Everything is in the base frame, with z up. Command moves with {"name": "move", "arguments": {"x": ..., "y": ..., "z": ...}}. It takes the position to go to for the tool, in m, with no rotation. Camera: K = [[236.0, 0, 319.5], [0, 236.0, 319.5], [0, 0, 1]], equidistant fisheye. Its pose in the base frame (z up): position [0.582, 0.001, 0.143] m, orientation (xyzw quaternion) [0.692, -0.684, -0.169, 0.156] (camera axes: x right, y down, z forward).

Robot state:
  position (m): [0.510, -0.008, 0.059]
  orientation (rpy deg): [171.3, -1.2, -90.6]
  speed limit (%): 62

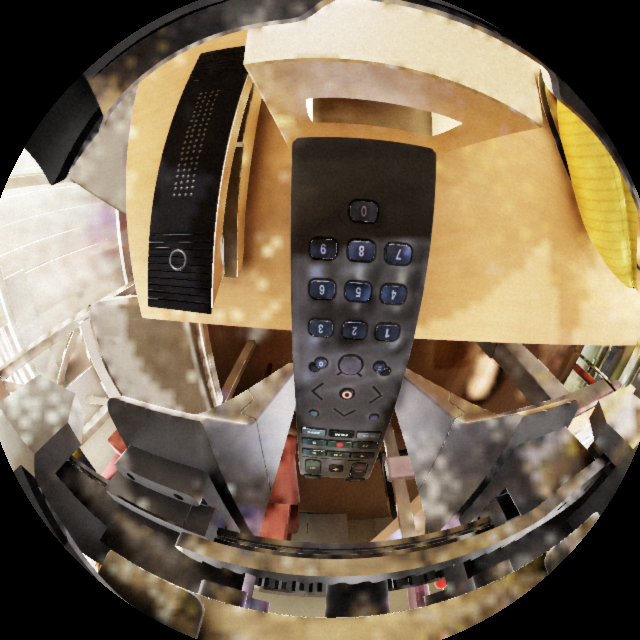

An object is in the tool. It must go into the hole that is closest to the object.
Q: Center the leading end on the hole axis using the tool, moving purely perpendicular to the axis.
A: {"name": "move", "arguments": {"x": 0.510, "y": -0.014, "z": 0.062}}
